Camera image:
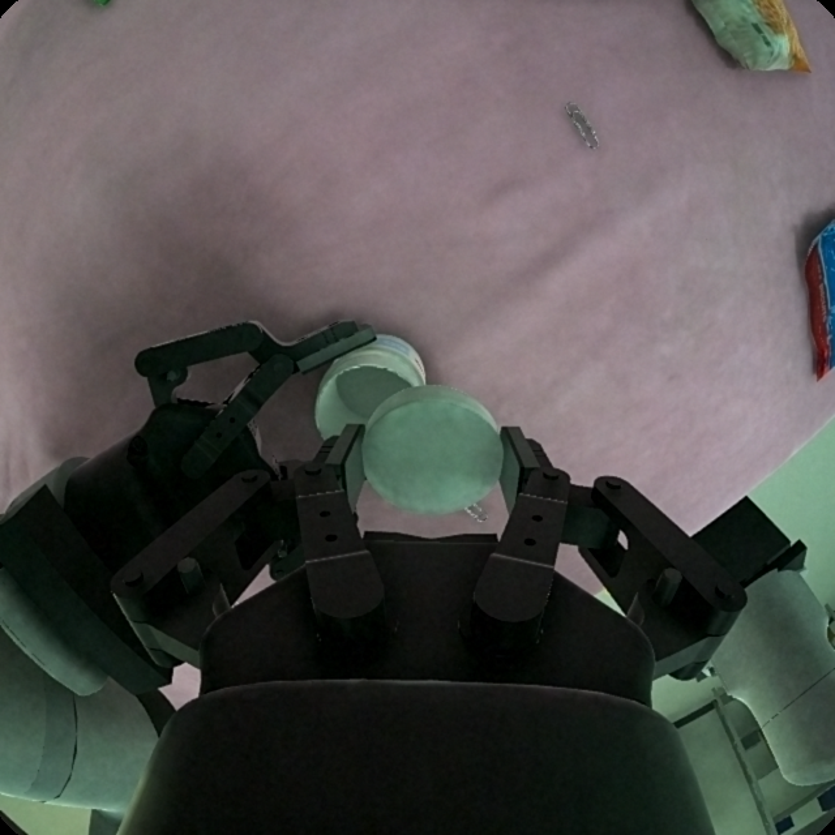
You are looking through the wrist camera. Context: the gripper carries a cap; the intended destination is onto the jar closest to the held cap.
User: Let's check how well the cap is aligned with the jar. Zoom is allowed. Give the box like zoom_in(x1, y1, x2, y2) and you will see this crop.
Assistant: zoom_in(270, 210, 650, 590)
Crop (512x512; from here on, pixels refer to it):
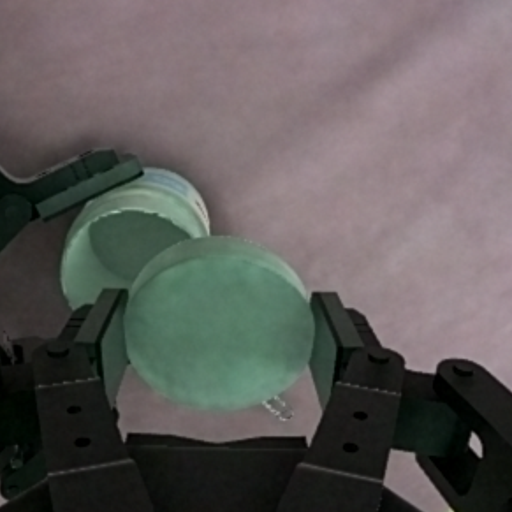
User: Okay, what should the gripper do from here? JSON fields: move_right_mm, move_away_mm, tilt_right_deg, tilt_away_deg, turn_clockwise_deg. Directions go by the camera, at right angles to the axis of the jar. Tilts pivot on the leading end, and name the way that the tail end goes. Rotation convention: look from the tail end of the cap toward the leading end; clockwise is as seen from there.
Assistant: {"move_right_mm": -26.8, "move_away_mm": -7.4, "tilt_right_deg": 3, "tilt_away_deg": -6, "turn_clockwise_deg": 0}
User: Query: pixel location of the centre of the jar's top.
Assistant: (131, 277)
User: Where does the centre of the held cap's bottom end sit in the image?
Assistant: (218, 316)
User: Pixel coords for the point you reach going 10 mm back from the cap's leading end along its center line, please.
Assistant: (217, 335)
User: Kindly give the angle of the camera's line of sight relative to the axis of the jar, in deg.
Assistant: 25°
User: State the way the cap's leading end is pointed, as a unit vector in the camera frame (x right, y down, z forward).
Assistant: [0.05, -0.50, 0.86]
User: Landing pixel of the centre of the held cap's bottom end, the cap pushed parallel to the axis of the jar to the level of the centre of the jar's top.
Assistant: (217, 304)
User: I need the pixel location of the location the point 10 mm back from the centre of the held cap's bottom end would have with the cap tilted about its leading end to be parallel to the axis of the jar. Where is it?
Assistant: (219, 333)
